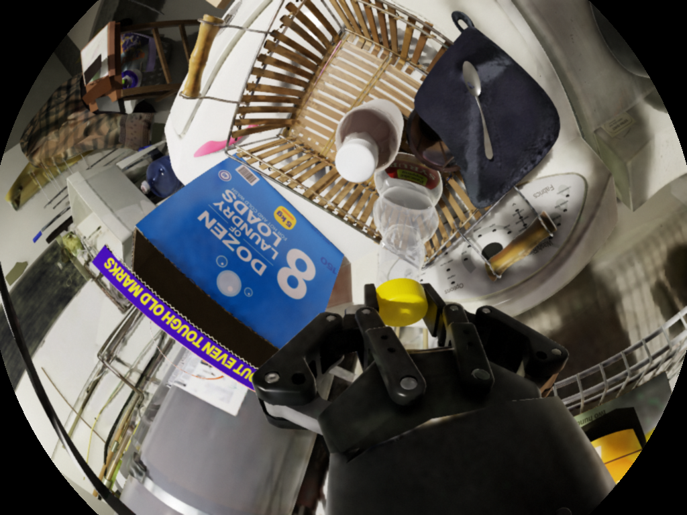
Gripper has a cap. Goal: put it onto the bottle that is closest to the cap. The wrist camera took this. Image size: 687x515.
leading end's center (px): (398, 295)
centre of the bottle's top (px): (395, 285)
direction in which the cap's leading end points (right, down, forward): [0.01, -0.66, 0.75]
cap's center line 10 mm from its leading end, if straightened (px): (397, 306)
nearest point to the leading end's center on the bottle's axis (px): (394, 295)
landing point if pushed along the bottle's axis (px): (399, 285)

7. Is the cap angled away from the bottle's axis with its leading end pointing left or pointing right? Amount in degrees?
left, 13 deg

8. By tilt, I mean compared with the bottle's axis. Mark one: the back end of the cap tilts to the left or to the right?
right

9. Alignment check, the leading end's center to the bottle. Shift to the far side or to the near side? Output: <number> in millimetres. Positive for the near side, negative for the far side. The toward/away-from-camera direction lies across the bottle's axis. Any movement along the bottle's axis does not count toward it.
-0.6
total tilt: 13 deg
